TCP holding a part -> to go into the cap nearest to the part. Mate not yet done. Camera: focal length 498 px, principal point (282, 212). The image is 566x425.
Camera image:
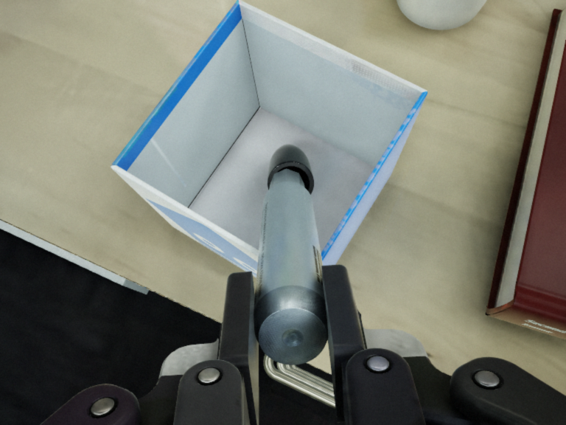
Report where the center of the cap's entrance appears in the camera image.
(290, 184)
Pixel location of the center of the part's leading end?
(286, 185)
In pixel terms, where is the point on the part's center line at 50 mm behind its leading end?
(288, 228)
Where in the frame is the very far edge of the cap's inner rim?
(292, 202)
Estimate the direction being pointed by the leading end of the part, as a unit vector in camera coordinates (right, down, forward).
[0.00, -0.38, 0.92]
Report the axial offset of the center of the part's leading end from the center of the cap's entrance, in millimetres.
0.6 mm
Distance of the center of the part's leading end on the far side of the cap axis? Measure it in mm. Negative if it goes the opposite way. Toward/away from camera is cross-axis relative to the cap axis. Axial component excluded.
0.2
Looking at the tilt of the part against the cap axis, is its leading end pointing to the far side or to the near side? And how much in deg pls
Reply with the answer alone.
near side, 0.9°
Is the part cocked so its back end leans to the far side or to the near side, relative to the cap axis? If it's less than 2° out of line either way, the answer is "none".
none
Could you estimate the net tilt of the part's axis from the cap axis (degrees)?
1.1°
